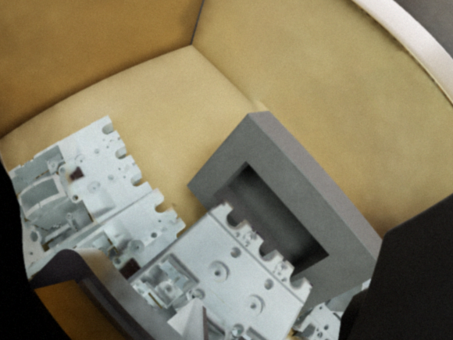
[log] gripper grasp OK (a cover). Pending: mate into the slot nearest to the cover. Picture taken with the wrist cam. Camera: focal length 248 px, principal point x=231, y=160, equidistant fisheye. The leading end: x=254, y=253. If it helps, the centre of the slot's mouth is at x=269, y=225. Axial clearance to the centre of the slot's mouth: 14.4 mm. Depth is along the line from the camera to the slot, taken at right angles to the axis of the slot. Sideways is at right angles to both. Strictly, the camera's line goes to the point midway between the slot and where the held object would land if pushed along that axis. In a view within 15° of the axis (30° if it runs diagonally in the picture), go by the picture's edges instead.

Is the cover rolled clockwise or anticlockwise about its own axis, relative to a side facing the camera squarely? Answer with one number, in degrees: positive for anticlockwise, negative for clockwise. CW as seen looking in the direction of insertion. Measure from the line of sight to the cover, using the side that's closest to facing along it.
-14.0
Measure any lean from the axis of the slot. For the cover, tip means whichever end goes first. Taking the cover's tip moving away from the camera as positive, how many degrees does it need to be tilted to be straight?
12.1°
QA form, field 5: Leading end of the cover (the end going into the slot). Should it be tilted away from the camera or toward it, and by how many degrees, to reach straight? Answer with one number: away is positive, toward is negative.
12.1°
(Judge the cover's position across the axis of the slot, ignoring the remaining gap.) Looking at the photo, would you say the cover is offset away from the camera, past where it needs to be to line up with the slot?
Yes
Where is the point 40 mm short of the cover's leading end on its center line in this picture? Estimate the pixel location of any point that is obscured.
x=217, y=300
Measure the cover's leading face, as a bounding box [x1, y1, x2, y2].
[201, 197, 312, 297]
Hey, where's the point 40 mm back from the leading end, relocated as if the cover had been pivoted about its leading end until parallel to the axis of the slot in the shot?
x=222, y=294
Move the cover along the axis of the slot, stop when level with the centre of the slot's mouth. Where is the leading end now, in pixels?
x=263, y=242
